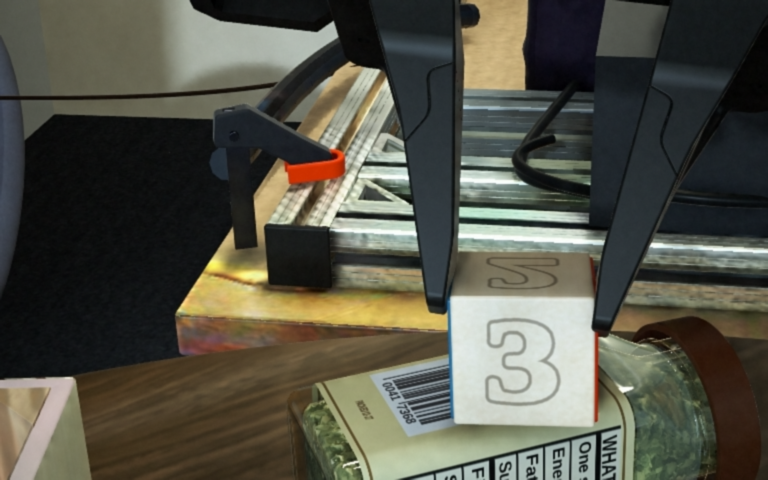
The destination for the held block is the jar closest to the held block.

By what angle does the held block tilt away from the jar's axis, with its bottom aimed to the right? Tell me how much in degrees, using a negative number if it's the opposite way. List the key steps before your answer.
Bottom at [524, 397]
20 mm back along its center line: [524, 314]
If it were straight, that would be at [525, 318]
The difference has a component of 1.1 px to the left
At about 4.61 px/mm, that's 1.1 / 4.61 = 0.2 mm
Its top leans asin(0.2 / 20) = 1° that way, so its bottom points to the right
Answer: 1
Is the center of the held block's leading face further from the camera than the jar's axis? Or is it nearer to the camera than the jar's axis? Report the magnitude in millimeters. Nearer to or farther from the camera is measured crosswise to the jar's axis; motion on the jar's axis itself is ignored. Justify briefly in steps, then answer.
Bottom at [524, 397], jar at [501, 383]
Gap along the axis ≈ 4.1 mm
Pushed straight on, it lands at [523, 412]
Its miss has a component of 29.2 px nearer to the camera
Scale that way ≈ 2.33 px/mm
Offset = 29.2 / 2.33 = 12.5 mm
Answer: 12.5 mm nearer
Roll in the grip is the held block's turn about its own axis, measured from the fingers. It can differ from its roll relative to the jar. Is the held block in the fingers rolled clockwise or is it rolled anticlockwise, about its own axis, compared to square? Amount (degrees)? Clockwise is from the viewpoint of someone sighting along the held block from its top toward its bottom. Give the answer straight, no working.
4° anticlockwise
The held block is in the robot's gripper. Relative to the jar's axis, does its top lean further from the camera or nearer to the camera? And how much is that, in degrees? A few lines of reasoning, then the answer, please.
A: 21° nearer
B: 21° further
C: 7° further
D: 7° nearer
If it were straight, the held block would be seen about 58° from end-on
It's seen about 65° from end-on
Its top leans 65 - 58 = 7° further from the camera, so its bottom points nearer to the camera
Answer: C
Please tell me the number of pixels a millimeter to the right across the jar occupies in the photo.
4.3
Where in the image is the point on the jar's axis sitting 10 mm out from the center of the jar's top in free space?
[502, 346]
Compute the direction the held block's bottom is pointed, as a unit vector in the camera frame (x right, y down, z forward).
[0.03, 0.95, 0.32]
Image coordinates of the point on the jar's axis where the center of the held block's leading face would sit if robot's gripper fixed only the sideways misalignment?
[502, 367]
